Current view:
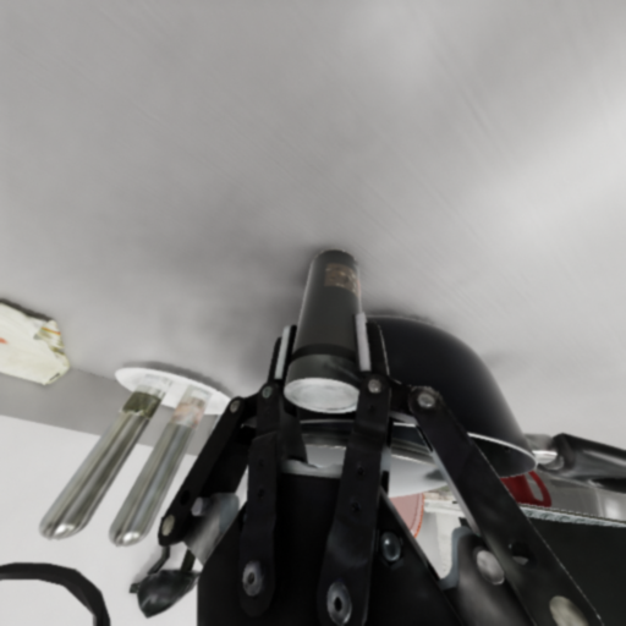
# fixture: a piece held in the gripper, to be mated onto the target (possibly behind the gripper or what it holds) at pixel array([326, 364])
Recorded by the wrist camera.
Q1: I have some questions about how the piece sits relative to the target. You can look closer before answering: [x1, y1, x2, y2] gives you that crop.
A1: [270, 310, 400, 440]
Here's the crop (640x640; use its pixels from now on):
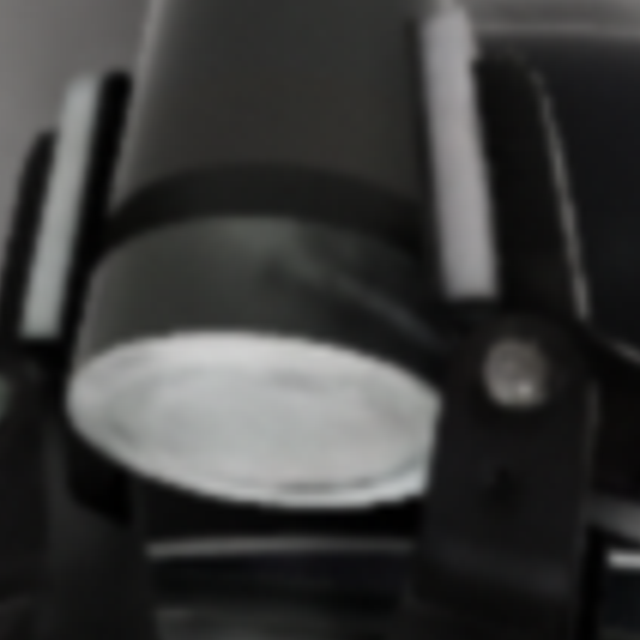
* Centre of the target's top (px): (278, 267)
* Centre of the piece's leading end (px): (273, 317)
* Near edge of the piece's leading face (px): (281, 218)
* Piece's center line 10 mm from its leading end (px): (265, 408)
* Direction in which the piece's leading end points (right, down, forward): [0.12, -0.73, 0.68]
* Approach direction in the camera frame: [0.12, -0.73, 0.67]
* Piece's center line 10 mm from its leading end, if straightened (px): (265, 408)
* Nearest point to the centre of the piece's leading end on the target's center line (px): (274, 309)
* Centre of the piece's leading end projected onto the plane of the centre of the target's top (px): (276, 275)
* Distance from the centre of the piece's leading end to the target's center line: 1.9 mm
